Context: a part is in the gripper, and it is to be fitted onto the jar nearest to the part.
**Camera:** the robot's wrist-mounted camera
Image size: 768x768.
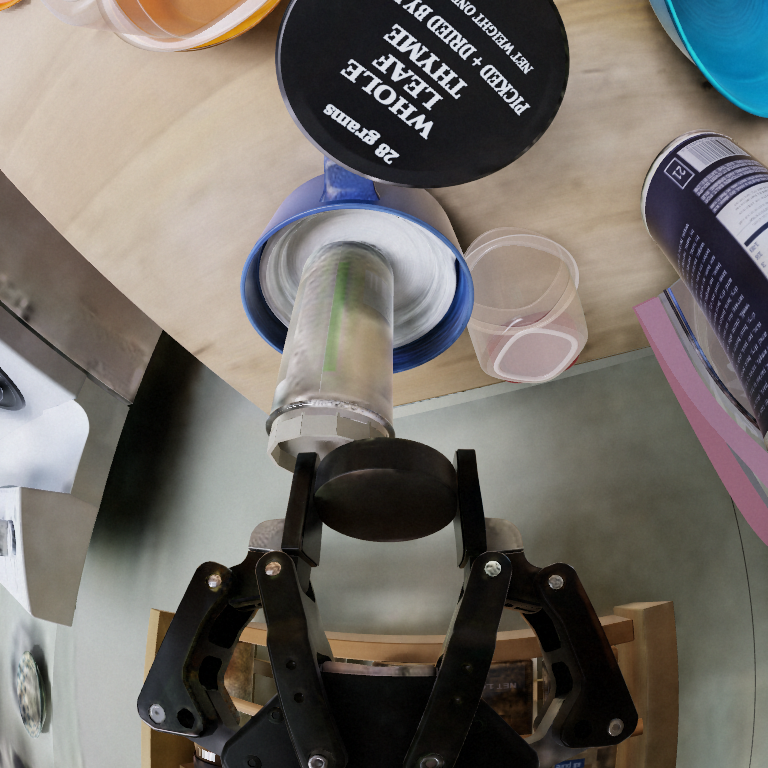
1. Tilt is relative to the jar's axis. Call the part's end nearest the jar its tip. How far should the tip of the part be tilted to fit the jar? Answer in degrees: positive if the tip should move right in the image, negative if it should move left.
-2°
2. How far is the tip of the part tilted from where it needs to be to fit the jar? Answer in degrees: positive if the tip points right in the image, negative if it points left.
+2°
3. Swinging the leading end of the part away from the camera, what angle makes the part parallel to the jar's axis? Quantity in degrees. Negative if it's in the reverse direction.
-14
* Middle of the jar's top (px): x=327, y=461
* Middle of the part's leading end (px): x=386, y=482
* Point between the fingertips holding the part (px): x=386, y=457
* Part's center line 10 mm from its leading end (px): x=385, y=506
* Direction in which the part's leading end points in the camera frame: [0.02, -0.65, 0.76]
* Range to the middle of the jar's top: 14.0 cm
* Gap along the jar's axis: 6.5 mm
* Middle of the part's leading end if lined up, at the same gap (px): x=325, y=478
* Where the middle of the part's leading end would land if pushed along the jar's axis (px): x=386, y=466
